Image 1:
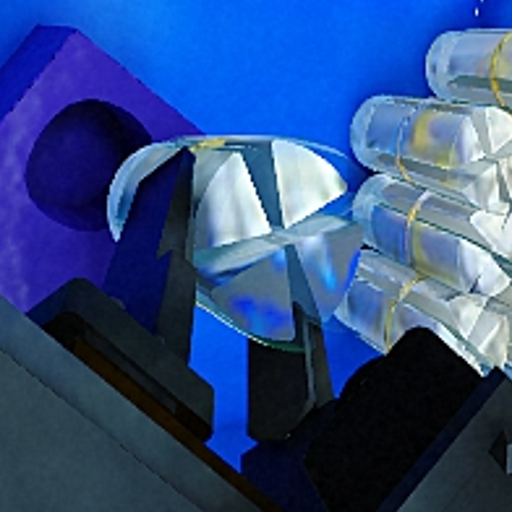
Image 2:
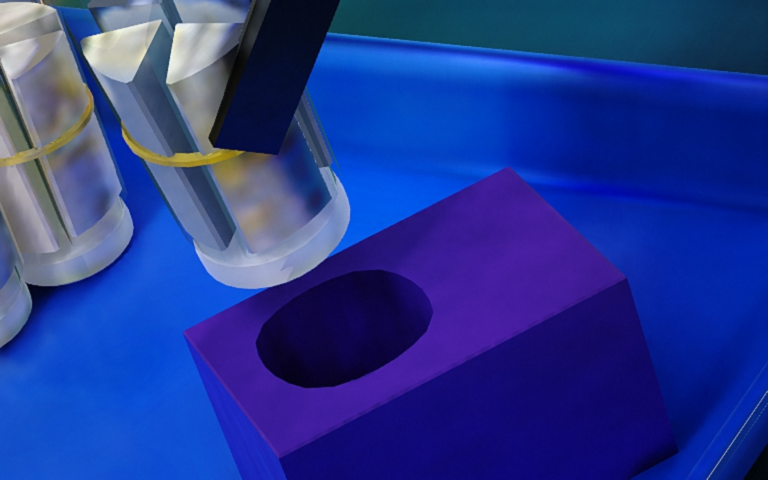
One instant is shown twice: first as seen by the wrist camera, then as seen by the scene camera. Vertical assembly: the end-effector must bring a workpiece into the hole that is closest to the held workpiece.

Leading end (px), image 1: (163, 202)
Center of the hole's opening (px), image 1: (92, 165)
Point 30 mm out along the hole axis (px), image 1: (125, 186)
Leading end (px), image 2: (277, 234)
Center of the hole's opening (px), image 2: (343, 327)
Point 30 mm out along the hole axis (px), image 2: (305, 223)
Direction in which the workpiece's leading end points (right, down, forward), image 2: [0.32, 0.69, 0.65]
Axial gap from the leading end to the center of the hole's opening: 18.7 mm
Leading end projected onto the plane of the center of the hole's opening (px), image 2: (300, 297)
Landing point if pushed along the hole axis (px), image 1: (141, 188)
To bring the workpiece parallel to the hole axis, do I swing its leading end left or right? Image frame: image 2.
Left
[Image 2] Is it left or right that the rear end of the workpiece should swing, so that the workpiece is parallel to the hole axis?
Right
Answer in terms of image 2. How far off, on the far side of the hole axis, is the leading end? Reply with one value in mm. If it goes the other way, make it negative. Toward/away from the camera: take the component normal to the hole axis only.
17.5
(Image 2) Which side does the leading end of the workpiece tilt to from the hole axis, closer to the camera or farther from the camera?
Farther
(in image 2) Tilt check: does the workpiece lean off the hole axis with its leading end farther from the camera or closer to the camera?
Farther
